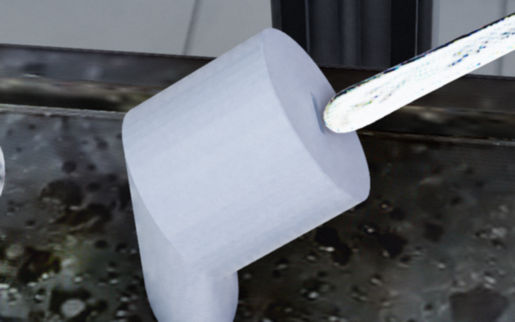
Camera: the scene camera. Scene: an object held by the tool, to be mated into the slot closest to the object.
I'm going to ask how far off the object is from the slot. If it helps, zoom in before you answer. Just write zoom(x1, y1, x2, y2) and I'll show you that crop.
zoom(250, 40, 460, 250)
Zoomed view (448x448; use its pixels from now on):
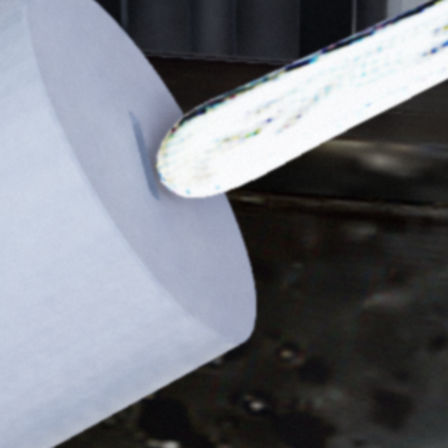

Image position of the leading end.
(158, 173)

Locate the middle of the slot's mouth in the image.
(144, 155)

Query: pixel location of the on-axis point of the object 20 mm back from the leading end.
(267, 122)

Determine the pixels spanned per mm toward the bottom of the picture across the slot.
6.1

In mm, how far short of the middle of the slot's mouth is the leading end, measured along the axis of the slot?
1.2 mm

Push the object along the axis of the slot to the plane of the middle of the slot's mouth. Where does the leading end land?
(152, 177)

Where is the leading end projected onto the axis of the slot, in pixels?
(150, 152)

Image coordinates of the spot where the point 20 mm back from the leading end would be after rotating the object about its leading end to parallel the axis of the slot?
(261, 114)

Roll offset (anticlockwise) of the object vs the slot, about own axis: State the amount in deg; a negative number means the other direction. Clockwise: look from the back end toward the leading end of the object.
0

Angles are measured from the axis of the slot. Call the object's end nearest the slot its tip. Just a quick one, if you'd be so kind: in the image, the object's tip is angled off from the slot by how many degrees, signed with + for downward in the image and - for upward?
-5°

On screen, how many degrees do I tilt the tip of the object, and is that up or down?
5°, down

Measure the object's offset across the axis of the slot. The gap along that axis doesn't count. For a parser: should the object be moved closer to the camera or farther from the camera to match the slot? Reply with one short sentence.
It should be moved farther from the camera.

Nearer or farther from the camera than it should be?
nearer

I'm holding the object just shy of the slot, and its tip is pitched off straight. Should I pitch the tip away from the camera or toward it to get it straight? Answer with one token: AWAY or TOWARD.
AWAY

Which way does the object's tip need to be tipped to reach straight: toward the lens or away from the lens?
Away from the lens, by 2°.

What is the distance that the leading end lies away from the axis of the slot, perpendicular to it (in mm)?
4.3
